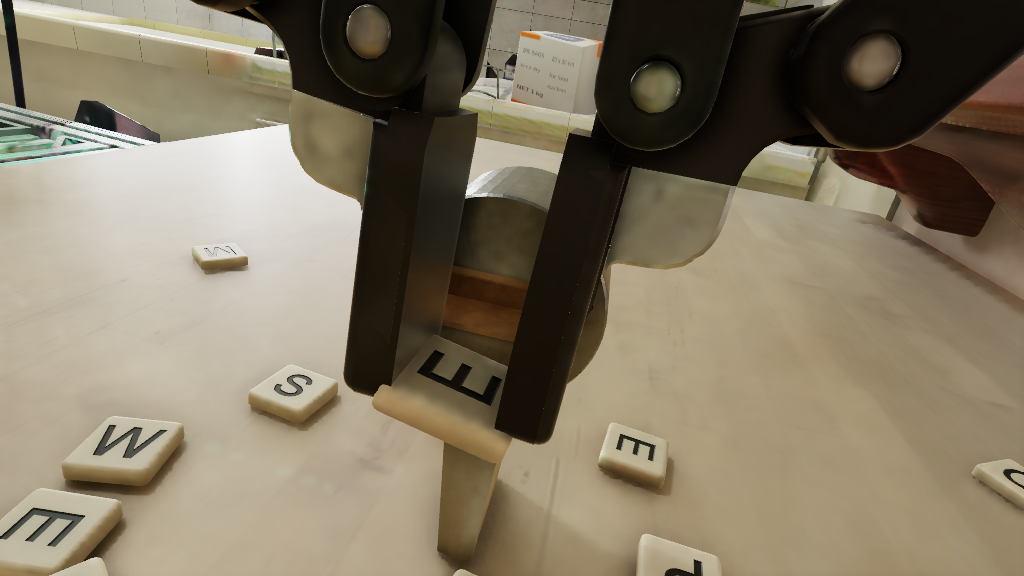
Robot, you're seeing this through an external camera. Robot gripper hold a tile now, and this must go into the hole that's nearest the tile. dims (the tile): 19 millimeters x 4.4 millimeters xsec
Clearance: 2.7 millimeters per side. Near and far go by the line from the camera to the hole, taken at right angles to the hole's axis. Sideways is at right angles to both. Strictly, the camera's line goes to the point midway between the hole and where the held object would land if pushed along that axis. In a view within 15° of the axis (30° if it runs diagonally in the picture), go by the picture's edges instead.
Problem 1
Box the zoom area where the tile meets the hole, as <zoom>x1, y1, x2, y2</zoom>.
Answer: <zoom>400, 260, 650, 510</zoom>
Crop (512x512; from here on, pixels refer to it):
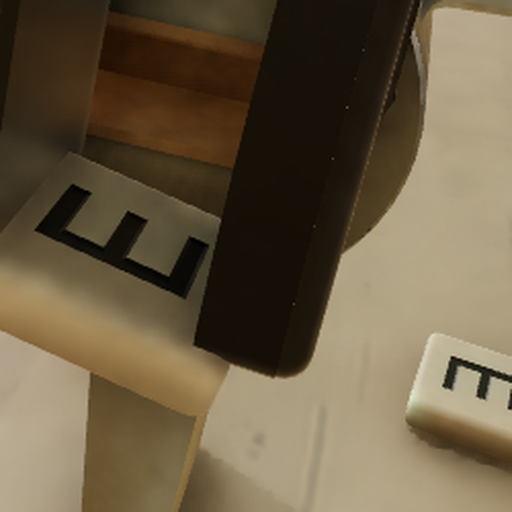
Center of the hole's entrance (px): (190, 95)
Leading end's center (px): (153, 210)
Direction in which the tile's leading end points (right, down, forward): [0.18, -0.29, 0.94]
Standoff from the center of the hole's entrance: 14 mm
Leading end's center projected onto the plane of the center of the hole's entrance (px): (192, 135)
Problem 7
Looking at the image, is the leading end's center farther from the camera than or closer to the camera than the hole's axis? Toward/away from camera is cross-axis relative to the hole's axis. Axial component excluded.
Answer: Farther
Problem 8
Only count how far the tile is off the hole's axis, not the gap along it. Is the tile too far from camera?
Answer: Yes
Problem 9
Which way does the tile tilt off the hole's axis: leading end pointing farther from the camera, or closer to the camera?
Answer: Farther
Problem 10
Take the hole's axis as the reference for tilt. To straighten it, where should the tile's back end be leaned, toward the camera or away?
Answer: It should be leaned away from the camera.
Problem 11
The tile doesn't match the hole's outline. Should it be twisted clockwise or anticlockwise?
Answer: anticlockwise
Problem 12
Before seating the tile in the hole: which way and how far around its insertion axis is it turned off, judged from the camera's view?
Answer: clockwise 12°
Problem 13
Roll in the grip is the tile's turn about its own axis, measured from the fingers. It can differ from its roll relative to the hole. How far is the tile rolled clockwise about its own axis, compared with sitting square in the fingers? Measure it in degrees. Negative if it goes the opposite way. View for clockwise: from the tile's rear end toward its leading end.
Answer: 9
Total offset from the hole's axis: 4 mm
